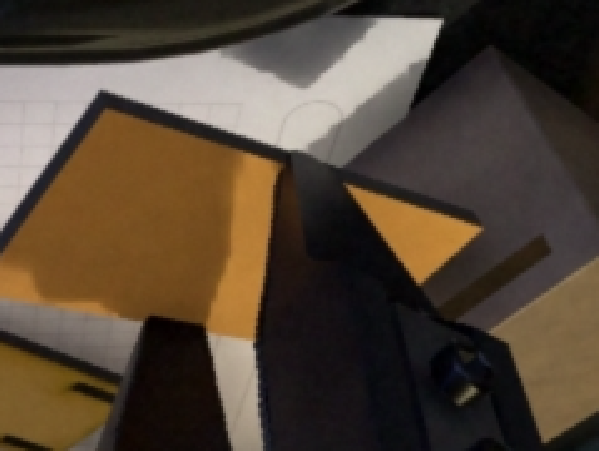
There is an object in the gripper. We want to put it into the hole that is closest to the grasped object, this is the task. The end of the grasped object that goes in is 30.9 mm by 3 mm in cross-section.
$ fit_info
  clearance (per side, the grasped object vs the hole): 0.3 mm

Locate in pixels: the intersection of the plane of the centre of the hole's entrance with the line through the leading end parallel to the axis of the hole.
(458, 312)

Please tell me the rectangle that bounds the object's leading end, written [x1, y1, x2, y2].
[338, 211, 483, 356]

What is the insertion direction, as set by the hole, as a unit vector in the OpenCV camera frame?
[0.76, 0.41, 0.51]

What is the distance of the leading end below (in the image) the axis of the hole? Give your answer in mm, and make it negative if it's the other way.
1.7

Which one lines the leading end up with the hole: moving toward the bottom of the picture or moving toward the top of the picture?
Up

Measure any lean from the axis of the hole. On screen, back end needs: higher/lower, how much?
Higher, 9°

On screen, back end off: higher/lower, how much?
Lower, 9°

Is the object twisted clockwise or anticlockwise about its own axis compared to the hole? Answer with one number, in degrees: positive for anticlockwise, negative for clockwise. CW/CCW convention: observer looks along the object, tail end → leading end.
2

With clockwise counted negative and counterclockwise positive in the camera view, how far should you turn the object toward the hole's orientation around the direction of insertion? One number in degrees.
-2°

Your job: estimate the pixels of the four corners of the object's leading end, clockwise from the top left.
(338, 340), (473, 211), (483, 227), (345, 356)

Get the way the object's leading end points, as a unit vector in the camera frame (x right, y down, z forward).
[0.82, 0.27, 0.51]

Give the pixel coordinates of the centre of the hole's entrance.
(462, 302)

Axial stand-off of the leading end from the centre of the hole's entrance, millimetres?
12.1 mm

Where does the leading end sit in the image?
(407, 287)
